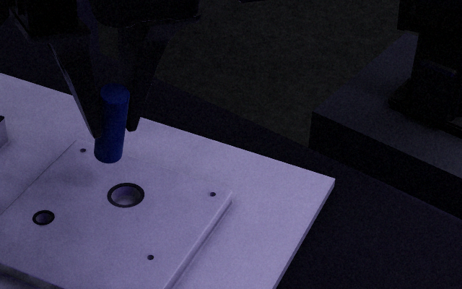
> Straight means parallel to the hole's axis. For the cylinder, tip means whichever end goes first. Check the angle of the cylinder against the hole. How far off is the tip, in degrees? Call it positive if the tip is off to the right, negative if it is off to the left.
-7°
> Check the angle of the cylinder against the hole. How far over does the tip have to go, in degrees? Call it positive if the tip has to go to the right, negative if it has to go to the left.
+7°
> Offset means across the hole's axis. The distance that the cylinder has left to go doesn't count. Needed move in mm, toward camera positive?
5.0 mm
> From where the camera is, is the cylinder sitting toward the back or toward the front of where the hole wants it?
back
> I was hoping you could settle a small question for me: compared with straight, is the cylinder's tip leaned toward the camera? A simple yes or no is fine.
No
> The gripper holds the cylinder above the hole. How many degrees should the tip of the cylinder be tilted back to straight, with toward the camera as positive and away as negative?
+11°
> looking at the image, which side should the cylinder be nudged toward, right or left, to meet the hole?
right
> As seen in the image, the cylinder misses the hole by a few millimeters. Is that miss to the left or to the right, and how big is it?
To the left, 8.4 mm
